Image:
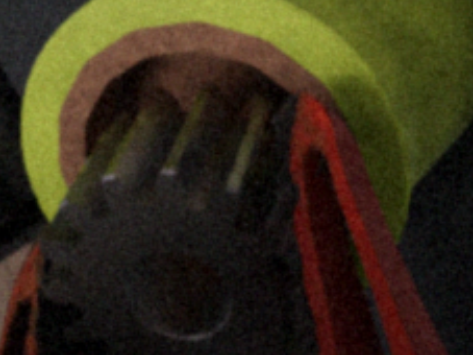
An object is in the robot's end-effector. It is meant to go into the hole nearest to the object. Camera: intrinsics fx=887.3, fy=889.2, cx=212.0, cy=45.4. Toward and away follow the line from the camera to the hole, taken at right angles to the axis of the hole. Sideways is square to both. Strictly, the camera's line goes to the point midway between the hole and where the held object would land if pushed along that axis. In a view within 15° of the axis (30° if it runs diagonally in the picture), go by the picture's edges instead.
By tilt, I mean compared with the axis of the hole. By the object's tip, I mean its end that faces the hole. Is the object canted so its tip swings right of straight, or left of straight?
Left
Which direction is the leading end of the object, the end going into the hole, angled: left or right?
left
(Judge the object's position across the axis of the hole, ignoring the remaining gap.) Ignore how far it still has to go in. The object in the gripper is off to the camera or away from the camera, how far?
Away from the camera, 2 mm.
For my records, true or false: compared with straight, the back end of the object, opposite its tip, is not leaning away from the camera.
False
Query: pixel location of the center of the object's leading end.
(215, 193)
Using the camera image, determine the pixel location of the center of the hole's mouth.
(203, 170)
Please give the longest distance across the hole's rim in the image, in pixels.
258
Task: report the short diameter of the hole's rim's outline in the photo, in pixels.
215
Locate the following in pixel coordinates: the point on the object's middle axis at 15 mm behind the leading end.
(194, 250)
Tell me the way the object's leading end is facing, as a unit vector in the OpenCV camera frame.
[0.21, -0.43, 0.88]
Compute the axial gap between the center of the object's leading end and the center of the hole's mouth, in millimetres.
2
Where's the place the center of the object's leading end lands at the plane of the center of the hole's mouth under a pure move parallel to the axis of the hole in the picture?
(217, 188)
